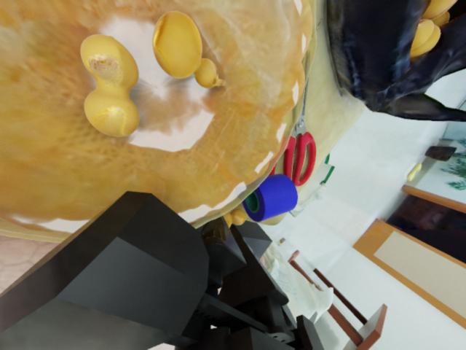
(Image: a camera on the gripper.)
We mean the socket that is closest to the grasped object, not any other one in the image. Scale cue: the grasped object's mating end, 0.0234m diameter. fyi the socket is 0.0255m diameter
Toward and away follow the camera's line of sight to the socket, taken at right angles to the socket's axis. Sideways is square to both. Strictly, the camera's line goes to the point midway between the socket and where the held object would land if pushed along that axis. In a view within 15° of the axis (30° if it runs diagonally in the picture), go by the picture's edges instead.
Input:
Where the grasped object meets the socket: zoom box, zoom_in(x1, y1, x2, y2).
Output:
zoom_in(190, 160, 290, 260)
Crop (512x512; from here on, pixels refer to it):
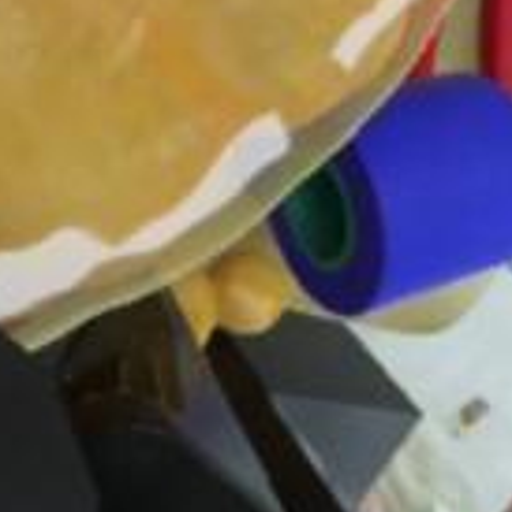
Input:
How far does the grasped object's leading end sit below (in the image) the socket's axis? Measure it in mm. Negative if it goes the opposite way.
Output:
+14.7
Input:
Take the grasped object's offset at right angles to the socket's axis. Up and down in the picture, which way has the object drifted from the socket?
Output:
Down
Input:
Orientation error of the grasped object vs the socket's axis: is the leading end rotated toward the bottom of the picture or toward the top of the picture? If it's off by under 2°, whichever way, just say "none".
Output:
down
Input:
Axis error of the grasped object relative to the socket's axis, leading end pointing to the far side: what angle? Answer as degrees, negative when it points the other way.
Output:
-15.1
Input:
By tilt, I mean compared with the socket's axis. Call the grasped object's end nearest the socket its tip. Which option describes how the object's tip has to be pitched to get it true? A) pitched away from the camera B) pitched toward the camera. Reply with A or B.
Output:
A
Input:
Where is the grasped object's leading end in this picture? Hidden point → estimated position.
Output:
(290, 281)
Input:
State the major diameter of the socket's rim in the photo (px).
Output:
108 px
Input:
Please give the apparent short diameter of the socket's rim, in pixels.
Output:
54 px
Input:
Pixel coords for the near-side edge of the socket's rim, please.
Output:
(342, 197)
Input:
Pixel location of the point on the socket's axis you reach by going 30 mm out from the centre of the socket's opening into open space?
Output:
(201, 238)
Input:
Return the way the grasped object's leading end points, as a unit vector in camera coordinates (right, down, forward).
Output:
[0.98, -0.14, 0.15]
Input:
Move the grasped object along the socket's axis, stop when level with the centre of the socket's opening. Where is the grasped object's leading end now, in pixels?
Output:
(326, 270)
